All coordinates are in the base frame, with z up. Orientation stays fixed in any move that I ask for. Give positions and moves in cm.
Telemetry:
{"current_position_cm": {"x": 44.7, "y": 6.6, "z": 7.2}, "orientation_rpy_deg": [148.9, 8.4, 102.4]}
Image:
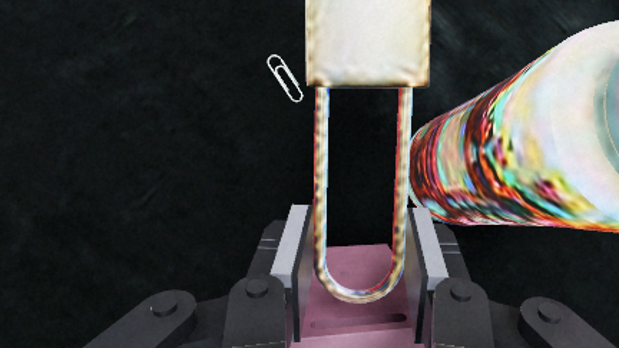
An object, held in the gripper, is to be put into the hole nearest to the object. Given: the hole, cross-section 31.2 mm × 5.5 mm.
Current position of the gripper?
{"x": 44.7, "y": 6.6, "z": 7.2}
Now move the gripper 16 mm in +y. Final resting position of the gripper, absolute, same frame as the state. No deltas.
{"x": 44.7, "y": 8.2, "z": 7.2}
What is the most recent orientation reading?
[148.9, 8.4, 102.4]
